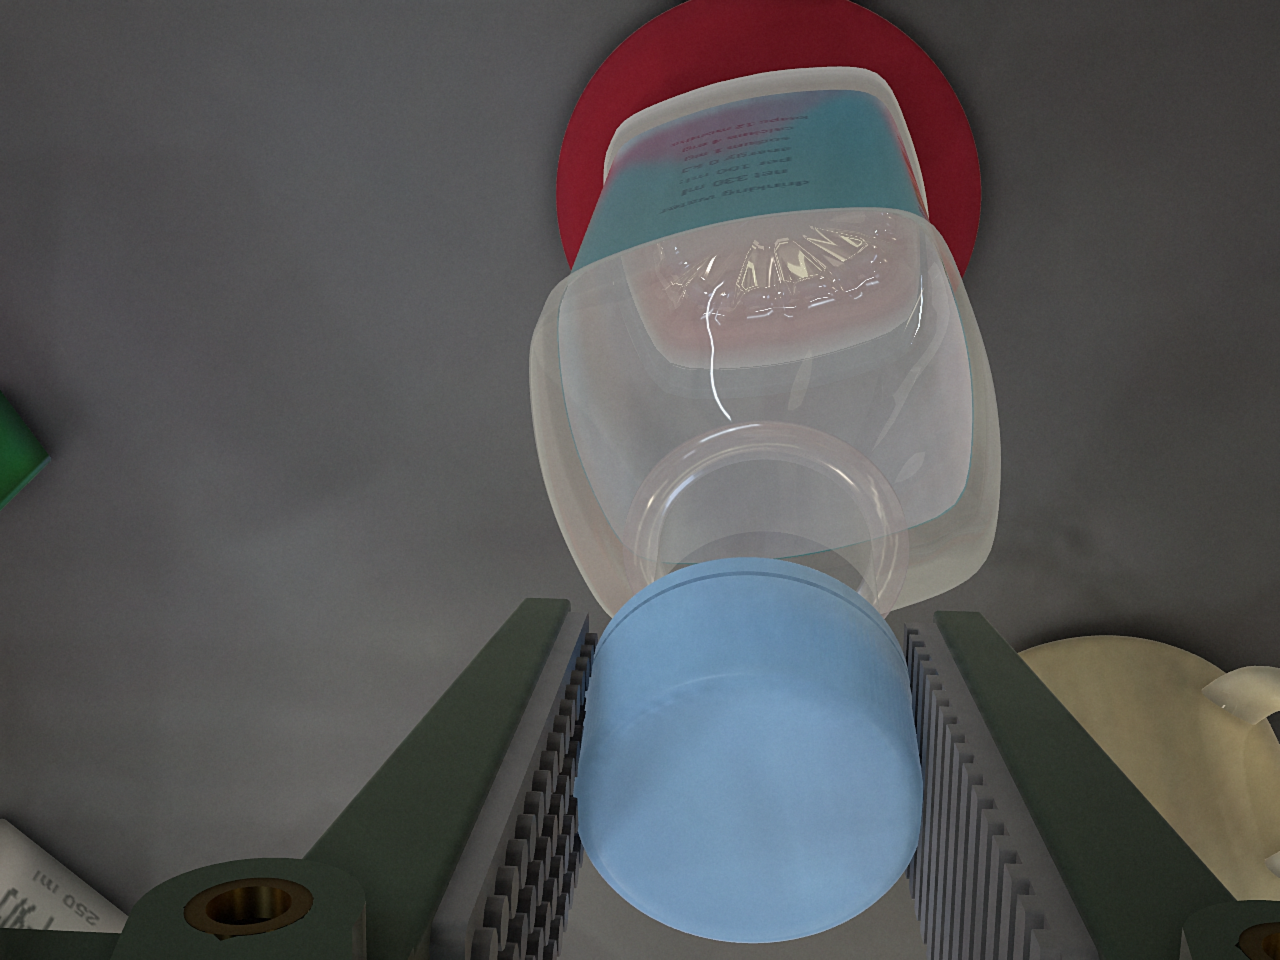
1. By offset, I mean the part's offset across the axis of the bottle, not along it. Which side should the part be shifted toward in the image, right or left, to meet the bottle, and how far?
Right, 1.6 mm
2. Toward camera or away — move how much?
1.7 mm away from the camera.
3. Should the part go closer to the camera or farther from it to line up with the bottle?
Farther
